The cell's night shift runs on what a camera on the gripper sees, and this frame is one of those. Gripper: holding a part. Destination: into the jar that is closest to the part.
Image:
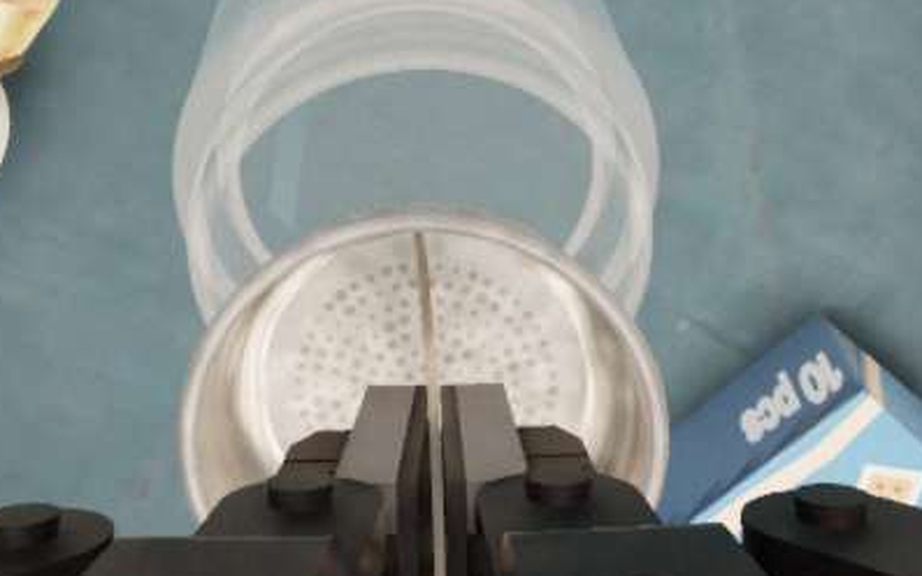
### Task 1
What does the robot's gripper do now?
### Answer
Tilt the part's rear end 2 deg right and 13 deg farther from the camera, pivoting on its leading end. Shift the part 6.4 mm closer to the camera. Then slide it straight in.
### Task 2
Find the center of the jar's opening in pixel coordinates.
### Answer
(422, 265)
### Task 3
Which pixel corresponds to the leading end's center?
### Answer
(425, 384)
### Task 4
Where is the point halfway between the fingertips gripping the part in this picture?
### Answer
(438, 500)
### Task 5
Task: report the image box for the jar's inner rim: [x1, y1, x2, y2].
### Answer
[208, 73, 633, 431]
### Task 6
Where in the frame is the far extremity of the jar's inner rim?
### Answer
(432, 433)
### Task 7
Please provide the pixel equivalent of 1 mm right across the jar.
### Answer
8.0
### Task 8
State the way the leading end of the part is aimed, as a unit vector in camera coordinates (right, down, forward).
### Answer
[0.00, -0.22, 0.98]
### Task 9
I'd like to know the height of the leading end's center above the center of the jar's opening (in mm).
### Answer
15.3 mm
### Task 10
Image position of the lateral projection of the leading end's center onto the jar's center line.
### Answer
(427, 339)
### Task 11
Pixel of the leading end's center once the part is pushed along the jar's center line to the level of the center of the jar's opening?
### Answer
(421, 307)
